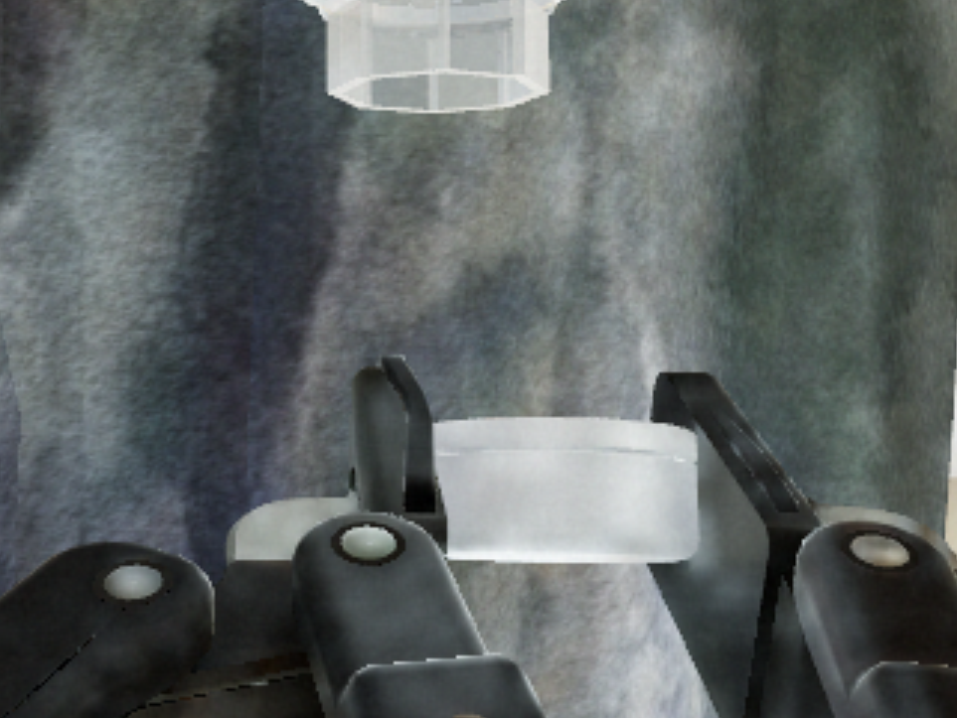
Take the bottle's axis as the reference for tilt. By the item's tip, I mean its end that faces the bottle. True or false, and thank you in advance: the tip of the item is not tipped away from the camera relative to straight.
False
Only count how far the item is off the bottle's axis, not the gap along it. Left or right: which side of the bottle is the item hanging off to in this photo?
right
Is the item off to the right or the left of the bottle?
It's off to the right.
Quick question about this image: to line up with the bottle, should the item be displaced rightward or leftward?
It should be displaced leftward.
